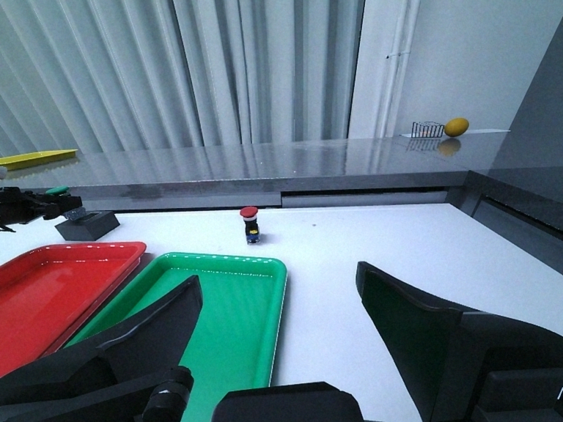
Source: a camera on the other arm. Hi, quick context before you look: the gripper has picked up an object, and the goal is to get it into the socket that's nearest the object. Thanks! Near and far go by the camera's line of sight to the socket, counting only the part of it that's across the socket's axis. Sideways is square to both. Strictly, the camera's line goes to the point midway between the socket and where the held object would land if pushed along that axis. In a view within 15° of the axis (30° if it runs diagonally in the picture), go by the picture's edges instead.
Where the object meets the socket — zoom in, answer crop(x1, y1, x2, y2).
crop(40, 160, 140, 260)
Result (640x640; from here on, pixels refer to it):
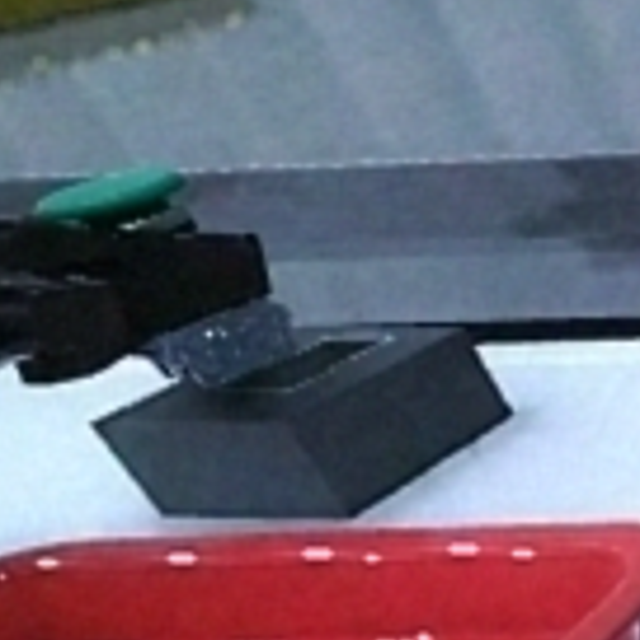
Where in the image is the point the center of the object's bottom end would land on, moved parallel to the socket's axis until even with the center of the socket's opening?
(245, 379)
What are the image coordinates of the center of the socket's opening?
(308, 363)
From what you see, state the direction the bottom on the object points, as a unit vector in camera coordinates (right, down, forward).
[0.06, 0.86, 0.50]
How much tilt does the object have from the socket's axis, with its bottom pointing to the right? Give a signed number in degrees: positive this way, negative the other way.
1
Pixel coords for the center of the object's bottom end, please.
(235, 364)
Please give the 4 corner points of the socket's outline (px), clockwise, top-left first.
(222, 389), (325, 338), (389, 338), (290, 389)
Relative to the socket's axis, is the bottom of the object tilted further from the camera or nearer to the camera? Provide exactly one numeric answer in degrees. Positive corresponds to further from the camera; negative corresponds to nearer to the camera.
1
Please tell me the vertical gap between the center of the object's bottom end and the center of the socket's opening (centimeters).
0.67
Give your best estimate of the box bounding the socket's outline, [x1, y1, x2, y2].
[222, 338, 389, 389]
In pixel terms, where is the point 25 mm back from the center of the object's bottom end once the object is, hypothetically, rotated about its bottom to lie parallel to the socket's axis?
(195, 307)
